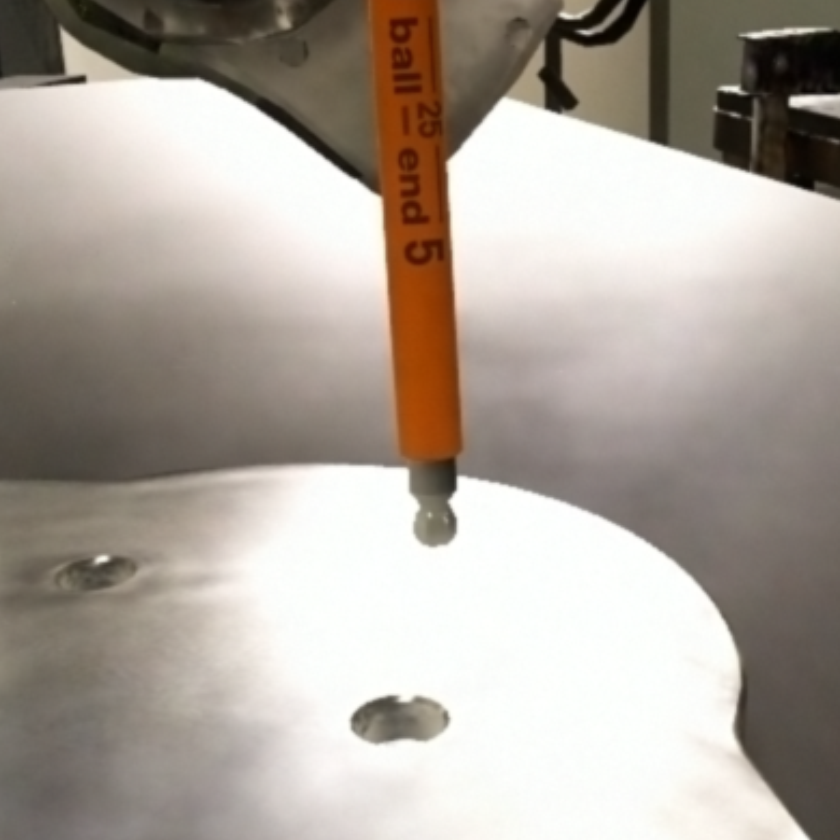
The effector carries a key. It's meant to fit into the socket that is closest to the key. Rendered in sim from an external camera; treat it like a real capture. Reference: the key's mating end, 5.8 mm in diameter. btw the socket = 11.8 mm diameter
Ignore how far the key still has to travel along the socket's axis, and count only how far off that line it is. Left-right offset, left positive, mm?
-5.7 mm

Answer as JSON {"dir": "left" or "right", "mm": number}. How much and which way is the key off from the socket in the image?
{"dir": "right", "mm": 5.7}

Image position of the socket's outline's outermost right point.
[445, 717]

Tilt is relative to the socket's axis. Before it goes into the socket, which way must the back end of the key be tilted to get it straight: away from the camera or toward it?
The back end must be tilted 5° toward the camera.

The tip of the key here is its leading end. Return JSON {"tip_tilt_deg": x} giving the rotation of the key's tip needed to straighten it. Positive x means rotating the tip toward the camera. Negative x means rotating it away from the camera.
{"tip_tilt_deg": -5}

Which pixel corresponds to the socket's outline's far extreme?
[399, 697]

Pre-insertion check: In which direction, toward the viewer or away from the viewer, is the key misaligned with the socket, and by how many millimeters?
Toward the viewer, 3.8 mm

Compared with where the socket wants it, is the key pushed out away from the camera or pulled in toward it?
Pulled in

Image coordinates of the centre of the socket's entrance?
[399, 720]

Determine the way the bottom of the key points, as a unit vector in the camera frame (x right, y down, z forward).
[0.06, 0.96, 0.28]

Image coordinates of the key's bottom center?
[436, 542]

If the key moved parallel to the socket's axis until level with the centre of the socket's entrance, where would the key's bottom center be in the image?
[444, 733]

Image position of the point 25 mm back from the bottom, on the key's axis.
[424, 340]

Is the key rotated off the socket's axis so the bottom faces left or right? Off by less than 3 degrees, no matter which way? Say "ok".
ok

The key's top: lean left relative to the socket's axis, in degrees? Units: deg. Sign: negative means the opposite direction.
1

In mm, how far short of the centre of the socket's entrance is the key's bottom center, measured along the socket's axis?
26.7 mm

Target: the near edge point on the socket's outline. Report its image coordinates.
[400, 744]
